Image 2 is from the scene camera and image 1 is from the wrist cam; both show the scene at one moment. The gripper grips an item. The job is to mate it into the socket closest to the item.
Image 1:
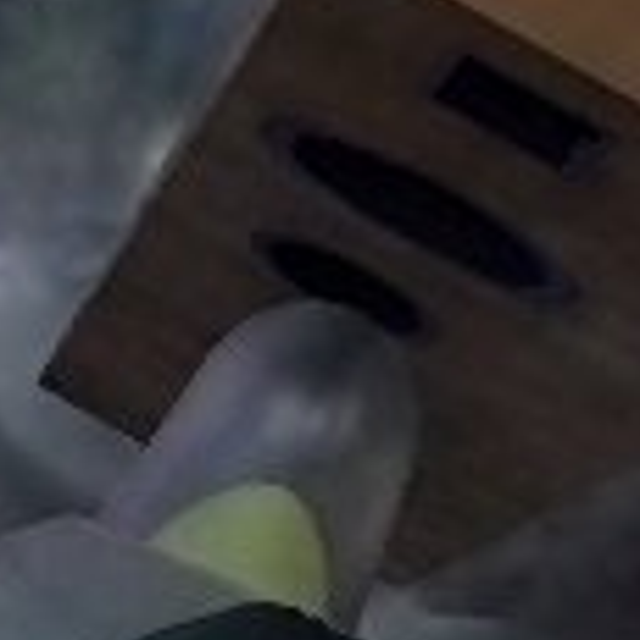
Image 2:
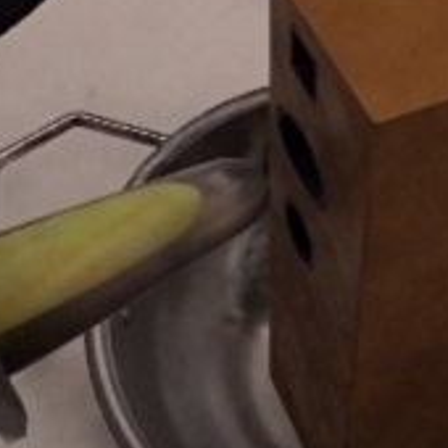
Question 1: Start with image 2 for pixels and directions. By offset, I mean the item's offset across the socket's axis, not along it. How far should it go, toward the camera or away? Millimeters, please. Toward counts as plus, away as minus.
+2 mm
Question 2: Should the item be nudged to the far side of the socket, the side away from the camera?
No
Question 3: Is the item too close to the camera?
No.
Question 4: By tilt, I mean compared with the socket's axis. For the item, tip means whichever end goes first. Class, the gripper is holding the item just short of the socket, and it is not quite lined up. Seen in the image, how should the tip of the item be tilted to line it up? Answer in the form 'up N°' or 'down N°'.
down 5°
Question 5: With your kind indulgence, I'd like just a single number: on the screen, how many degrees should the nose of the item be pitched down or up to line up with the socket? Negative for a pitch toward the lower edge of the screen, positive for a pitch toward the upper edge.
-5°
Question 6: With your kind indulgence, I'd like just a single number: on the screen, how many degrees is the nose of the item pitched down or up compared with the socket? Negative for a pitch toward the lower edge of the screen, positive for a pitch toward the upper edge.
+5°
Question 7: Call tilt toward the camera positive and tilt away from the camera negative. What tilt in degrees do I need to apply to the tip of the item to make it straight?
-4°
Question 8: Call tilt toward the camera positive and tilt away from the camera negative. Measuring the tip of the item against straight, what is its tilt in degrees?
+4°
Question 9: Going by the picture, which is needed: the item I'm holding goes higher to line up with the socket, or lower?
higher
